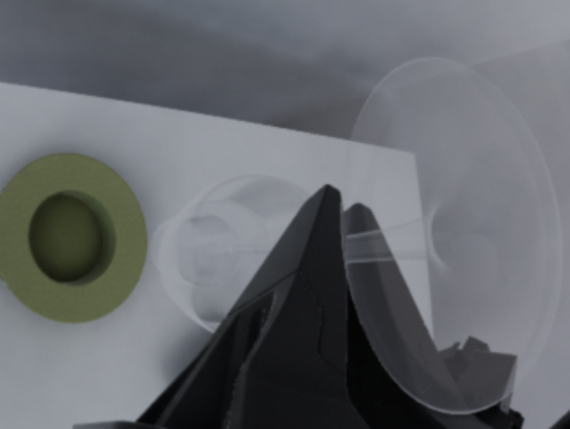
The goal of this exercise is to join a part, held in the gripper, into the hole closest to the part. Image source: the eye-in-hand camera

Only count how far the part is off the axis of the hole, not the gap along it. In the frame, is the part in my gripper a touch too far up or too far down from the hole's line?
down

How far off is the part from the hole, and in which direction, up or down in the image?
11.3 mm down

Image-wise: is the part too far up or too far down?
Too far down

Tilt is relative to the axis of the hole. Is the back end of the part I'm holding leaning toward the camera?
Yes.

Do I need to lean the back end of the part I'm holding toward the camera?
No.

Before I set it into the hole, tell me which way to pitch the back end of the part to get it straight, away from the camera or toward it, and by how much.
Away from the camera by 18.6°

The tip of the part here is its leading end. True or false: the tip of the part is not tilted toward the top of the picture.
True

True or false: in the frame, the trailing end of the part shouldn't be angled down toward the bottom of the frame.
False

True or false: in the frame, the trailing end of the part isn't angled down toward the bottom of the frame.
True

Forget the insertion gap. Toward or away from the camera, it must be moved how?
Toward the camera

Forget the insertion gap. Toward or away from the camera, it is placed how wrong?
Too far away from the camera

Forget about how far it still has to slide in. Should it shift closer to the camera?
Yes
